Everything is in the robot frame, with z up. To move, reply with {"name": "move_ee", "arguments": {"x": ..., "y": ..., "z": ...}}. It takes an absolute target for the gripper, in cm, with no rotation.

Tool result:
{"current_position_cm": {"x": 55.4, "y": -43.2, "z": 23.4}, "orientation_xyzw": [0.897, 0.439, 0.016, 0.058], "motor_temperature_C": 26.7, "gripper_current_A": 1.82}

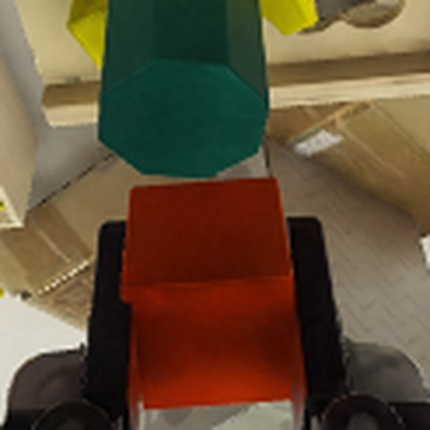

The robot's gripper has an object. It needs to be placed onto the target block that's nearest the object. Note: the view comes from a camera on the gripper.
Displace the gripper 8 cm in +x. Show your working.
Now at {"x": 55.4, "y": -43.2, "z": 23.4}
Move by {"x": 8.0, "y": 0.0, "z": 0.0}
x: 55.4 + 8.0 = 63.4
y: -43.2 + 0.0 = -43.2
z: 23.4 + 0.0 = 23.4
=> {"name": "move_ee", "arguments": {"x": 63.4, "y": -43.2, "z": 23.4}}
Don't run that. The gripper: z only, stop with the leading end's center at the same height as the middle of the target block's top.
{"name": "move_ee", "arguments": {"x": 55.4, "y": -43.2, "z": 20.5}}
